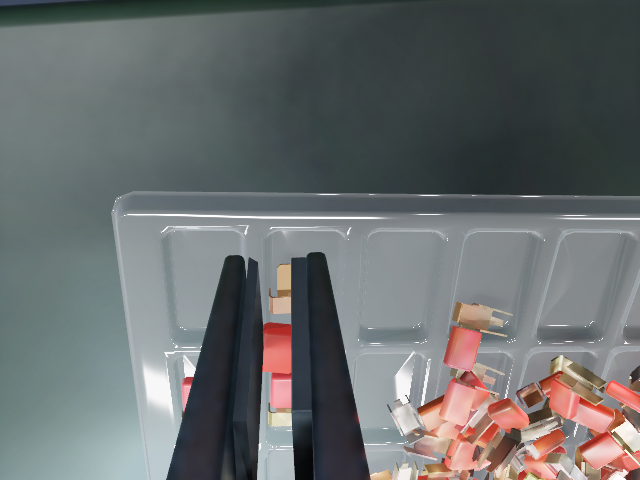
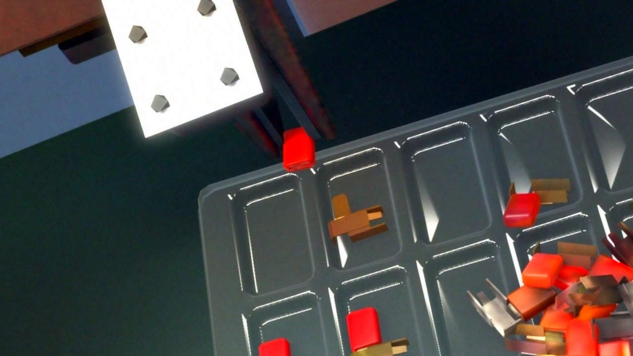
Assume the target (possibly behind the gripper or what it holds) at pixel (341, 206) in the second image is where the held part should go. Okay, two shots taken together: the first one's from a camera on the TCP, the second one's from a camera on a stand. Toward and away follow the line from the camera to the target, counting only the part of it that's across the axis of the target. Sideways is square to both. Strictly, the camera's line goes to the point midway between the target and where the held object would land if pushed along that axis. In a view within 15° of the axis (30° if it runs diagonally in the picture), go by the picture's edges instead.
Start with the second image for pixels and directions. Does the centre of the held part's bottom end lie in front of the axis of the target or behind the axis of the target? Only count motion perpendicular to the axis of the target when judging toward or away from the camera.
behind

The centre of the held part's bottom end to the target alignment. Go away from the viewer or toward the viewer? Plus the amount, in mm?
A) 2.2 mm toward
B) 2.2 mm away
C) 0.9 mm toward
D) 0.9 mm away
A

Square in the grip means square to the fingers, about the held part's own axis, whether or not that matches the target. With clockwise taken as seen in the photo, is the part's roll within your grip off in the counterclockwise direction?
No

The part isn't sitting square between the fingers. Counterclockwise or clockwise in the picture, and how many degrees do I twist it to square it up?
Counterclockwise, 10°

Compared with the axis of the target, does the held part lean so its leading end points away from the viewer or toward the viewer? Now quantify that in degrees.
1° away
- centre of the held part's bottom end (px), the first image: (278, 340)
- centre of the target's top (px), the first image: (285, 277)
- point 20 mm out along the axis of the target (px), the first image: (287, 325)
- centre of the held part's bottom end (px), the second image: (301, 152)
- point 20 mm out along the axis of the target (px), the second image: (319, 169)
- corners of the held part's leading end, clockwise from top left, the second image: (287, 138), (315, 132), (316, 167), (288, 173)
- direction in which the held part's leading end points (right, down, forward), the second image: [0.33, 0.49, 0.81]
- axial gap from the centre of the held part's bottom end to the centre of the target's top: 27.2 mm
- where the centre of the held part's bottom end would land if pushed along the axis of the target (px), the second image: (332, 203)
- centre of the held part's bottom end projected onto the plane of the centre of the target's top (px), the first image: (277, 272)

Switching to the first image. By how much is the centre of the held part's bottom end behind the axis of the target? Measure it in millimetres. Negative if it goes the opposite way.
-1.7

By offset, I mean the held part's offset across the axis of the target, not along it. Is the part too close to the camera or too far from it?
Too close
